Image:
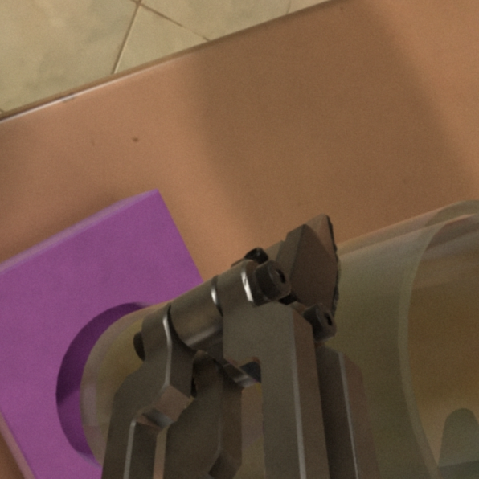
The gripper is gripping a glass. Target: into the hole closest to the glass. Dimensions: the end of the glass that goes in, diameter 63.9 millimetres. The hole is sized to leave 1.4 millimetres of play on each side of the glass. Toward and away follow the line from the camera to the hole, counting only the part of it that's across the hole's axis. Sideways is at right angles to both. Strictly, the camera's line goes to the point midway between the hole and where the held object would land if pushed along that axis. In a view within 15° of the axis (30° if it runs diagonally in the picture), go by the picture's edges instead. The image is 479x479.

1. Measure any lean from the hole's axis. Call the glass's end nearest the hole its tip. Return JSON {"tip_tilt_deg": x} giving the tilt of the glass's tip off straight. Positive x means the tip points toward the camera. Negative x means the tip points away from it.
{"tip_tilt_deg": 6}
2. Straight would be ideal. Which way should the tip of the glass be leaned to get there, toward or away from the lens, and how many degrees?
Away from the lens, 6°
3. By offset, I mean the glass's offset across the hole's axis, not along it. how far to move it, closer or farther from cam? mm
farther, 5 mm
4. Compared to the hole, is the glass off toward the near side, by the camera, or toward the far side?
Toward the near side, 5 mm.
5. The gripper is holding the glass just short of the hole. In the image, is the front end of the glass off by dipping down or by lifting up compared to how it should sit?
down
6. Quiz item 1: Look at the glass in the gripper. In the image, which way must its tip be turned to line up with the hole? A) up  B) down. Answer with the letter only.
A
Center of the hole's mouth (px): (138, 387)
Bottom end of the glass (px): (159, 397)
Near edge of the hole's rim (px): (62, 358)
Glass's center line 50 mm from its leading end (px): (249, 391)
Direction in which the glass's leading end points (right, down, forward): [-0.56, 0.29, 0.78]
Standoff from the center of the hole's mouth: 34 mm
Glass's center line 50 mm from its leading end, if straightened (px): (226, 423)
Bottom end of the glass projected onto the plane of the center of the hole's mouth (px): (126, 384)
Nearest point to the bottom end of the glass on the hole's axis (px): (172, 400)
